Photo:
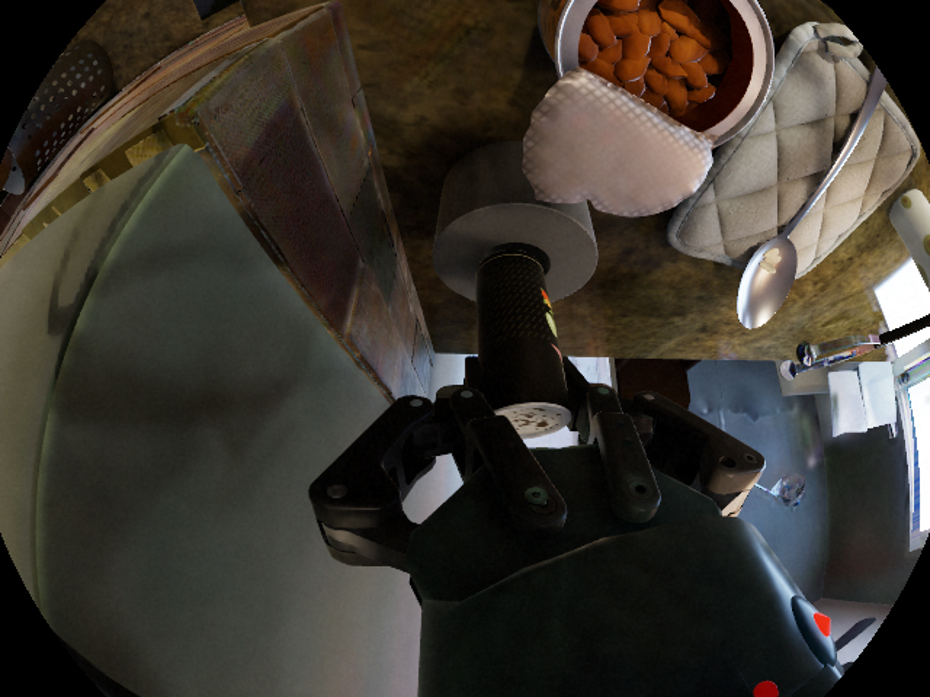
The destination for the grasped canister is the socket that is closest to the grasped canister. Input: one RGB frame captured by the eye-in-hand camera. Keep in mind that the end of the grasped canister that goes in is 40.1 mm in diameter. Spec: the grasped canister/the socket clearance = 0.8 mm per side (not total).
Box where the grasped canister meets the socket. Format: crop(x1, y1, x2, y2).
crop(300, 190, 630, 520)
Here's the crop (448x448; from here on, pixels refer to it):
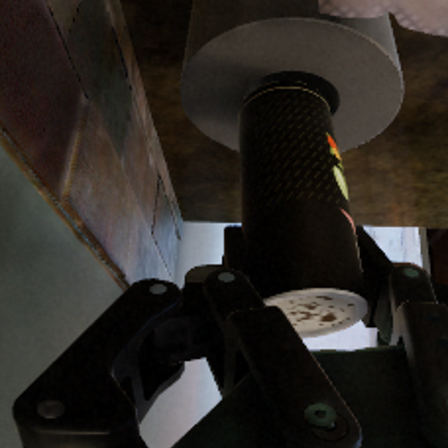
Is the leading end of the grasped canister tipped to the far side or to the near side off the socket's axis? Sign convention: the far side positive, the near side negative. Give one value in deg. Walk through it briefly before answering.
If it were straight, the grasped canister would be seen about 54° from end-on
It's seen about 44° from end-on
Its rear end leans 54 - 44 = 10° to the near side, so its leading end points to the far side
Answer: 10
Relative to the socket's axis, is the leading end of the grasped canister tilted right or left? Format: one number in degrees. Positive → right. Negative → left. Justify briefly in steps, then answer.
Leading end at (283, 114)
50 mm back along its center line: (297, 211)
If it were straight, that would be at (284, 222)
The difference has a component of 12.9 px right
At about 2.7 px/mm, that's 12.9 / 2.7 = 4.8 mm
Its rear end leans asin(4.8 / 50) = 6° that way, so its leading end points left
Answer: -6
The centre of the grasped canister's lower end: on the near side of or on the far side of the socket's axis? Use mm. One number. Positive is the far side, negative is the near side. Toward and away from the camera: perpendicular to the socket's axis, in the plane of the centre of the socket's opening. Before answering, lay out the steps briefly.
Leading end at (283, 114), socket at (292, 102)
Gap along the axis ≈ 6.6 mm
Pushed straight in, it lands at (283, 102)
Its miss has a component of 0.4 px to the far side
Scale that way ≈ 1.41 px/mm
Offset = 0.4 / 1.41 = 0.3 mm
Answer: 0.3
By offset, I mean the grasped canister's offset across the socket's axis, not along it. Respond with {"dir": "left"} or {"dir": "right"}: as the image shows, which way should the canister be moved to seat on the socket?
{"dir": "right"}
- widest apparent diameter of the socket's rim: 95 px
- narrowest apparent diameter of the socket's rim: 58 px
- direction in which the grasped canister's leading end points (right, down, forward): [-0.02, -0.82, 0.57]
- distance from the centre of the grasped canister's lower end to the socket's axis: 3.7 mm
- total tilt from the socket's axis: 11°
